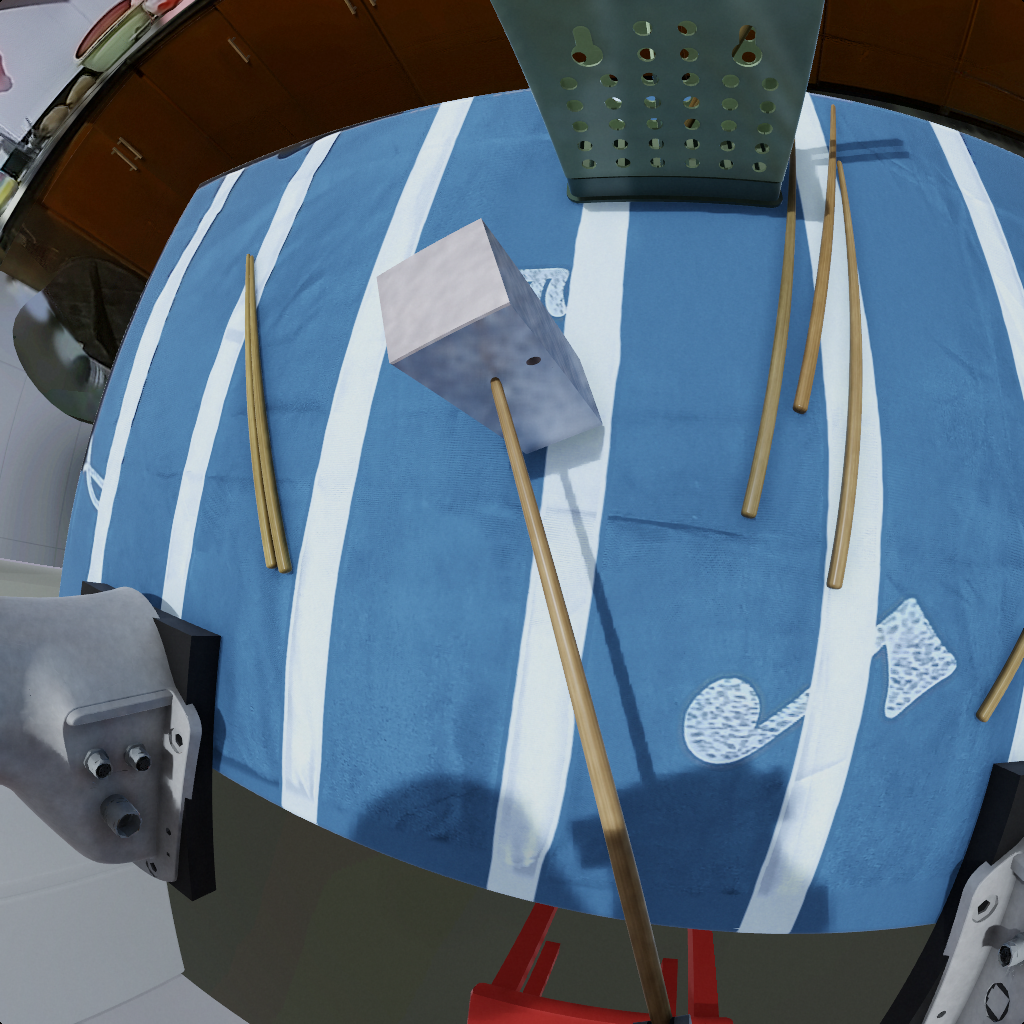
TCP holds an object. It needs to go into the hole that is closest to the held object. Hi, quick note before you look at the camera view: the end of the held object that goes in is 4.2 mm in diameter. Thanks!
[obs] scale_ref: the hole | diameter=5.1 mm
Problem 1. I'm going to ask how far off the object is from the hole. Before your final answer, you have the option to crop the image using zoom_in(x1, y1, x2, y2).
zoom_in(410, 320, 560, 470)
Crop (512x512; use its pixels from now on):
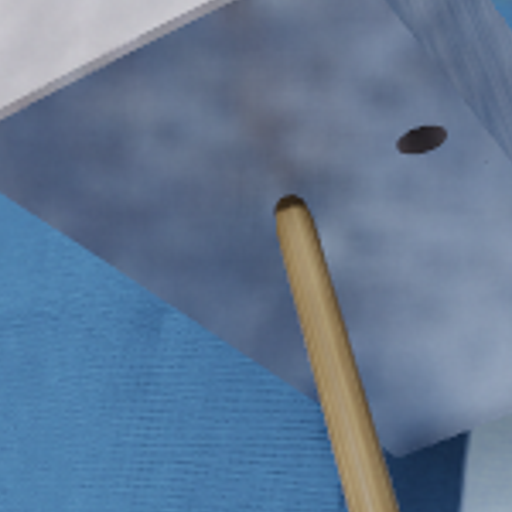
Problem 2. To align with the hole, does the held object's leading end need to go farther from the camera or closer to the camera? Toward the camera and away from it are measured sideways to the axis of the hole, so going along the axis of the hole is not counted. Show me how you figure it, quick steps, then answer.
Leading end at (288, 200), hole at (421, 140)
Gap along the axis ≈ 1.8 mm
Pushed straight in, it lands at (284, 185)
Its miss has a component of 5.1 px farther from the camera
Scale that way ≈ 5.16 px/mm
Offset = 5.1 / 5.16 = 1.0 mm
Final answer: closer
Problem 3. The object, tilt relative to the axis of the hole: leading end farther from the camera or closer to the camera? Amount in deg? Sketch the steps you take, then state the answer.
If it were straight, the object would be seen about 60° from end-on
It's seen about 59° from end-on
Its rear end leans 60 - 59 = 1° closer to the camera, so its leading end points farther from the camera
Final answer: 1° farther
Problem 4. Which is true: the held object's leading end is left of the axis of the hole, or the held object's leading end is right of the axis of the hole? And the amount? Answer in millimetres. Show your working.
Leading end at (288, 200), hole at (421, 140)
Gap along the axis ≈ 1.8 mm
Pushed straight in, it lands at (284, 185)
Its miss has a component of 145.3 px left
Scale that way ≈ 10.27 px/mm
Offset = 145.3 / 10.27 = 14.1 mm
Final answer: 14.1 mm left
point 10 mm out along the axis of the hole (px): (449, 226)
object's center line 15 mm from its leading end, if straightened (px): (324, 333)
